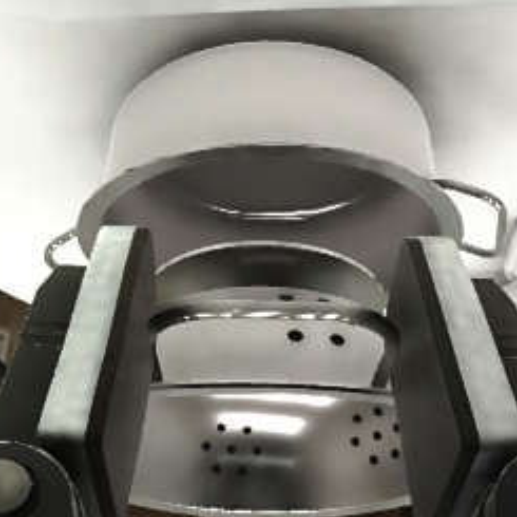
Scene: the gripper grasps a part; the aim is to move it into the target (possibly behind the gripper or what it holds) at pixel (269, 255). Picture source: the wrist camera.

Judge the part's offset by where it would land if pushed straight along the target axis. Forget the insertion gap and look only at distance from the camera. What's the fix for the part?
Move it away from the camera.
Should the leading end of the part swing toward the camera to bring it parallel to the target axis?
yes
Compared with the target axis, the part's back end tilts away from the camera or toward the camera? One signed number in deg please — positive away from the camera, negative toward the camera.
-7
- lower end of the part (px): [264, 307]
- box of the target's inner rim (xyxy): [97, 159, 443, 316]
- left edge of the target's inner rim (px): [98, 252]
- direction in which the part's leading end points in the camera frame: [0.02, -0.74, 0.67]
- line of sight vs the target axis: 64 degrees
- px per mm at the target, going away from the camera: 1.7
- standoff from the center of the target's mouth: 18.7 mm
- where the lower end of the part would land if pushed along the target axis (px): [264, 237]
